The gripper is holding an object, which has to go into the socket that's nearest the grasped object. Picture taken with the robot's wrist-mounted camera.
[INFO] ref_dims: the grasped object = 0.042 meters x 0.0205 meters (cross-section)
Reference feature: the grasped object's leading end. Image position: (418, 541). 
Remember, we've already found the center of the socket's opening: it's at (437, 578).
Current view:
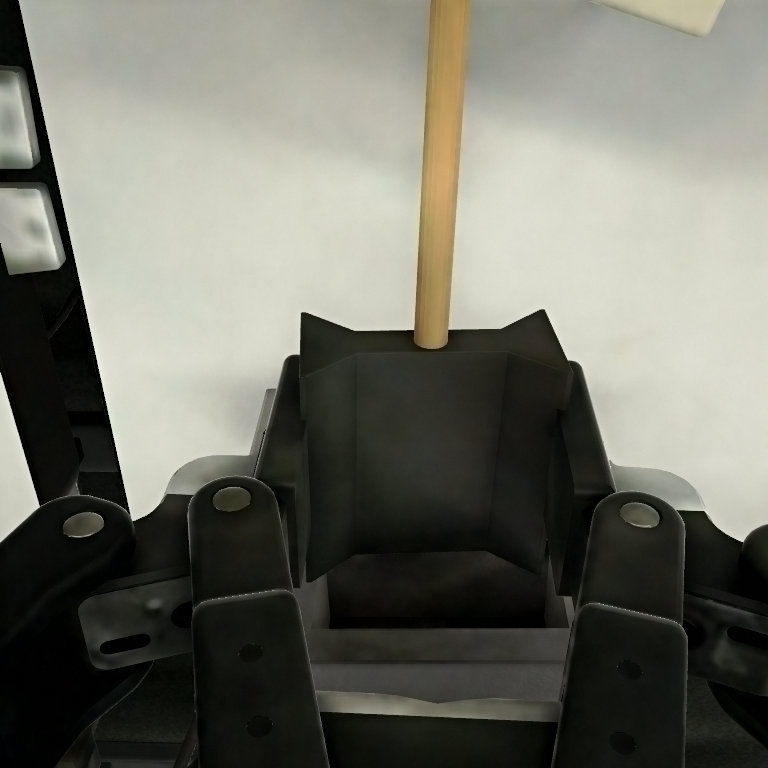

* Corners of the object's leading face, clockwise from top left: (306, 508), (518, 502), (540, 577), (306, 584)
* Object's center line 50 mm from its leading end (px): (432, 305)
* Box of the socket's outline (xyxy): [311, 534, 569, 628]
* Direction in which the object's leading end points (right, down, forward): [-0.02, 0.84, 0.55]
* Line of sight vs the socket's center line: 46°
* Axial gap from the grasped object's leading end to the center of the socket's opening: 9.5 mm
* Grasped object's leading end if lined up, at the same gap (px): (437, 541)
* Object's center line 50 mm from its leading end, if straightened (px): (415, 302)
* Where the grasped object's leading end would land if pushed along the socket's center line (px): (419, 578)
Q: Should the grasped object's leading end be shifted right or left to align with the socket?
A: Right
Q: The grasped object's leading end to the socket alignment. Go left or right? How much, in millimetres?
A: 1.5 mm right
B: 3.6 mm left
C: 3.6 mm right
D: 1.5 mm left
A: C
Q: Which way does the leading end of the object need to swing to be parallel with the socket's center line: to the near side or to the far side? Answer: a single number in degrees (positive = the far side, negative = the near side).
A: -1
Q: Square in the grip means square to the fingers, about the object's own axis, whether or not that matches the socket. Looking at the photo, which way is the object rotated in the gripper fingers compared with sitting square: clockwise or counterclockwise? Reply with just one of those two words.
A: counterclockwise
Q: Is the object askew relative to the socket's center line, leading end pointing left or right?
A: Left
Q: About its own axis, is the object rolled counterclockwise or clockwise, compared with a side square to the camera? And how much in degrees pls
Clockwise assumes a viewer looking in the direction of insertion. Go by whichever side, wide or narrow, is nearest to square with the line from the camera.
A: Counterclockwise, 8°
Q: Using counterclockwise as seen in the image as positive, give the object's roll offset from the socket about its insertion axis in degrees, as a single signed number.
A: 5
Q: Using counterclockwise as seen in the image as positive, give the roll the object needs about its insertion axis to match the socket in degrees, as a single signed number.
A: -5
